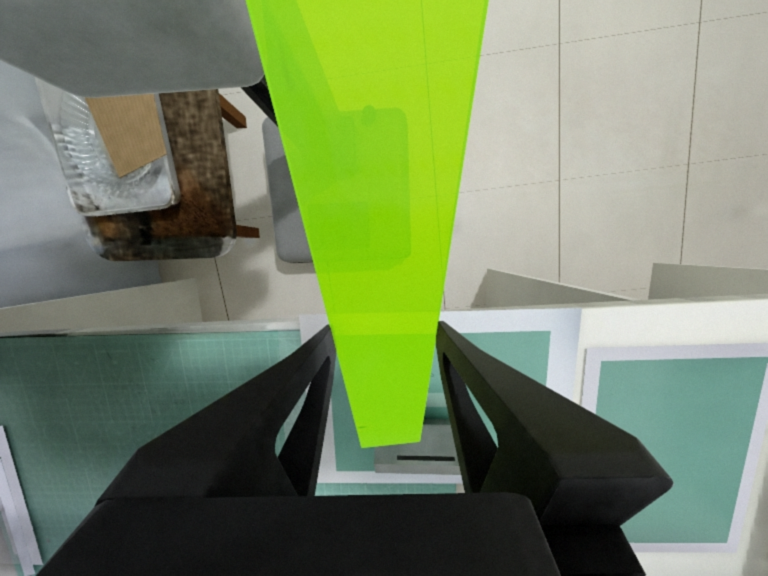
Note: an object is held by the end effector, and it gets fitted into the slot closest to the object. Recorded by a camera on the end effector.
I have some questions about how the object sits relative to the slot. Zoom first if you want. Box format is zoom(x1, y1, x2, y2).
zoom(280, 280, 510, 510)
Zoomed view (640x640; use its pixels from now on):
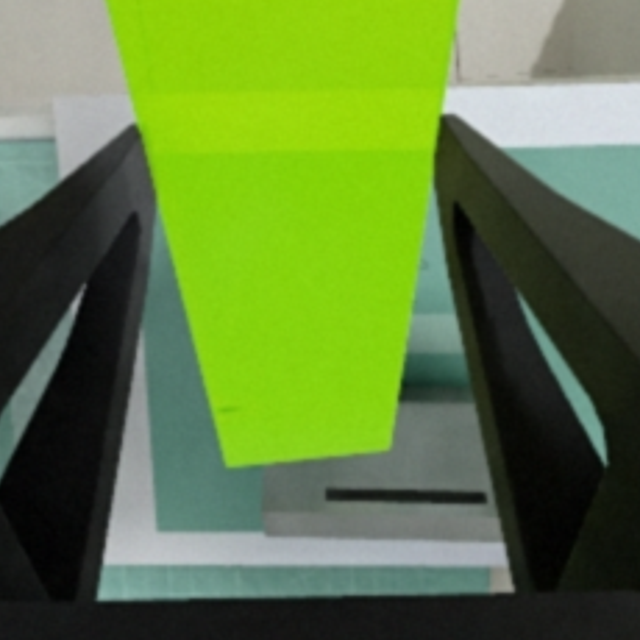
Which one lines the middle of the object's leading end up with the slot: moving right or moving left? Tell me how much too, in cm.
3.08 cm right
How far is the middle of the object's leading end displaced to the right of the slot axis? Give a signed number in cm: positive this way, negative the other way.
-3.08
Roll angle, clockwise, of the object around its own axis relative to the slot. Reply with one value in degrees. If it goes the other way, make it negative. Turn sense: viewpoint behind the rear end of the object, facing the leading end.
-6
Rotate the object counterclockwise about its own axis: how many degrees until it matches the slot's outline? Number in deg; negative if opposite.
-6
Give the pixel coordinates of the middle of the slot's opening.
[405, 496]
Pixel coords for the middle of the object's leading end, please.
[308, 454]
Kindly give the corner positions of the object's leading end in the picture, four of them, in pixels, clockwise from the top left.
[227, 457], [386, 440], [388, 450], [227, 468]
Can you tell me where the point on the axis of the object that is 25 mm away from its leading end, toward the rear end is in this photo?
[306, 420]
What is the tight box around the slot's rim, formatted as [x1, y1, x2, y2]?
[325, 488, 487, 504]
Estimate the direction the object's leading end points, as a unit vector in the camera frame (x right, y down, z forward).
[0.03, 0.77, 0.63]
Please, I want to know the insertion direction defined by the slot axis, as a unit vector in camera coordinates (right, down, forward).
[0.04, 0.76, 0.64]
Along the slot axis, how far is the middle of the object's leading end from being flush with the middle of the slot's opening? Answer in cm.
Unclear at this size: probably 0.20 to 2.90 cm. A closer look would settle it.
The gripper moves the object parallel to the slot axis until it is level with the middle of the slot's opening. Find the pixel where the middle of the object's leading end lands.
[309, 476]
